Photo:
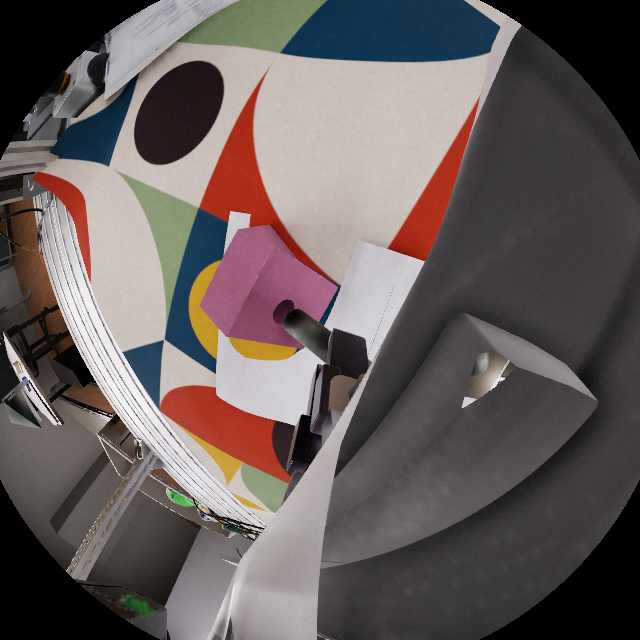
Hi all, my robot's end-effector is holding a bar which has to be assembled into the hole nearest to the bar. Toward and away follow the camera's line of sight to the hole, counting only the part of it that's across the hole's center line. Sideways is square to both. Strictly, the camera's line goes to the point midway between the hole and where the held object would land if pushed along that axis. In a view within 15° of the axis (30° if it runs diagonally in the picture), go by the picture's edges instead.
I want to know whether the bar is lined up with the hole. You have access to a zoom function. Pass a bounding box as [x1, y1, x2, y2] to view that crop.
[260, 280, 360, 380]
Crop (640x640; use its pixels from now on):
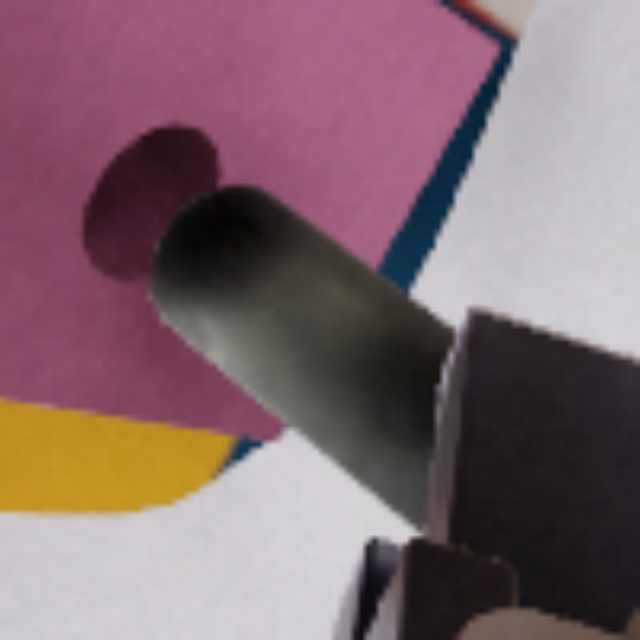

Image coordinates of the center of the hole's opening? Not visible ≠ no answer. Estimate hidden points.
[153, 203]

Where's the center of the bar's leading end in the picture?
[189, 234]

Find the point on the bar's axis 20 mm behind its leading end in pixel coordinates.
[338, 352]

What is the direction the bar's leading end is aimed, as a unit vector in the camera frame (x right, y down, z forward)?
[-0.71, -0.52, 0.47]

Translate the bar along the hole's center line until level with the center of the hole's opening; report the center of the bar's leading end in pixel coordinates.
[160, 214]

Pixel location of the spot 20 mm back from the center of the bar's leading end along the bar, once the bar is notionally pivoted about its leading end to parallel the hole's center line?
[338, 341]

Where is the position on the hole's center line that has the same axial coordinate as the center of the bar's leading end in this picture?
[182, 224]

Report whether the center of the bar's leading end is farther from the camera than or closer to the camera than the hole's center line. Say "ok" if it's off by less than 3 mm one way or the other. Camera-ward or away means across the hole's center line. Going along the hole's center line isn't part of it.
ok

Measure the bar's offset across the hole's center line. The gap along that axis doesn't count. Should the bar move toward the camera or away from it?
toward
